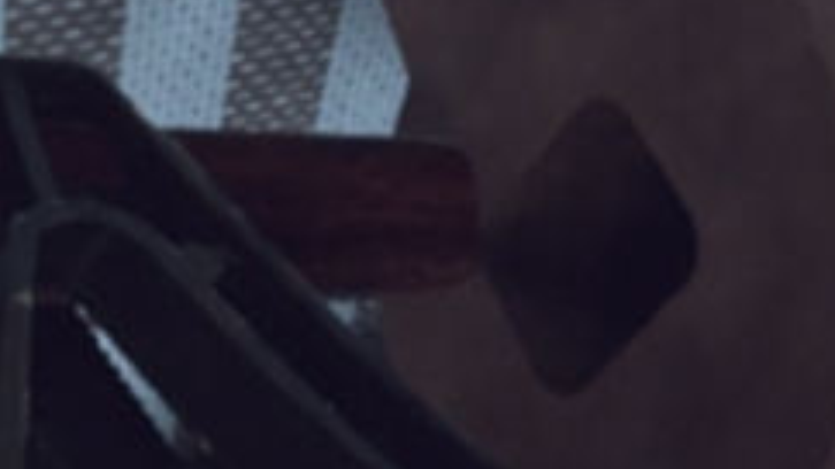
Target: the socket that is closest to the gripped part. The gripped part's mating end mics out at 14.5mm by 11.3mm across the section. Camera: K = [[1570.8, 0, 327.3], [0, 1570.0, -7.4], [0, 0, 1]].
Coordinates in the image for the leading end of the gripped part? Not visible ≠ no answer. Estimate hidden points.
(428, 221)

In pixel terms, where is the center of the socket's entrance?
(580, 246)

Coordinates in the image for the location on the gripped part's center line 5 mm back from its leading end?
(376, 220)

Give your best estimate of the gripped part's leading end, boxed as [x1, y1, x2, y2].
[370, 145, 492, 295]

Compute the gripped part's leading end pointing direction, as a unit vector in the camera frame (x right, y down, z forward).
[0.81, 0.10, 0.58]

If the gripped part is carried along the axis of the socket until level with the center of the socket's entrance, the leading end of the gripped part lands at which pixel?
(518, 225)

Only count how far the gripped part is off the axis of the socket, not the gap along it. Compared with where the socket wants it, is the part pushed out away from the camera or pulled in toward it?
Pushed out

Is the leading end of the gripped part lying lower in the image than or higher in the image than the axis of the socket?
higher

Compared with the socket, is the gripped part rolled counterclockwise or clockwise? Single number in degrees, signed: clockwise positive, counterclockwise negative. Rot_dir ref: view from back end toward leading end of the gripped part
32

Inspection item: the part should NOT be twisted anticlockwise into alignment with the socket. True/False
False

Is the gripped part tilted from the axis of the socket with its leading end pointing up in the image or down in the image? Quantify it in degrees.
up, 1°
